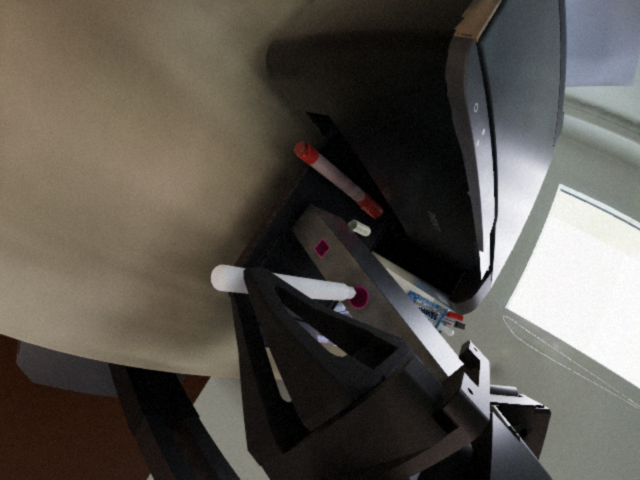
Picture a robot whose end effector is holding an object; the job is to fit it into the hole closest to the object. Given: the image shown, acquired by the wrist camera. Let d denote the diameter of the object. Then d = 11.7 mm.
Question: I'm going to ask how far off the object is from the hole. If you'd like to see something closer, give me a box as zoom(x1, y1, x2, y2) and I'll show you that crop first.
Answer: zoom(310, 250, 410, 350)
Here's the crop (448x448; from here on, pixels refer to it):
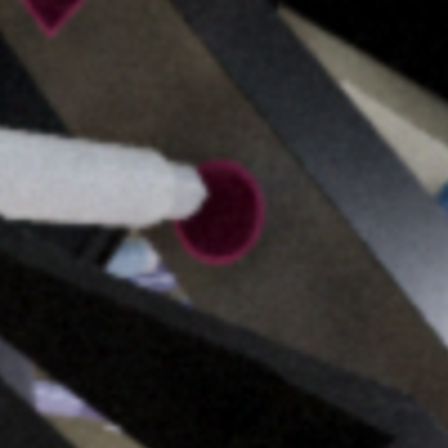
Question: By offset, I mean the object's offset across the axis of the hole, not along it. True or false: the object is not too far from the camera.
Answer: False
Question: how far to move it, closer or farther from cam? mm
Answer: closer, 2.6 mm
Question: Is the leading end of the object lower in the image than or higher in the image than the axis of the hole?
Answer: Higher
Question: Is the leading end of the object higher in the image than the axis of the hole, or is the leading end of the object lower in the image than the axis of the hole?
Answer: Higher
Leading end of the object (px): (202, 193)
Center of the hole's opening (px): (217, 211)
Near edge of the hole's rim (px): (258, 215)
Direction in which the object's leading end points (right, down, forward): [0.61, 0.19, 0.77]
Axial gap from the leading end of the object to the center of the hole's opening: 0.09 cm
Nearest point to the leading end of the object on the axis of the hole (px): (215, 211)
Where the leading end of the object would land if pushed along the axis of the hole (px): (205, 193)
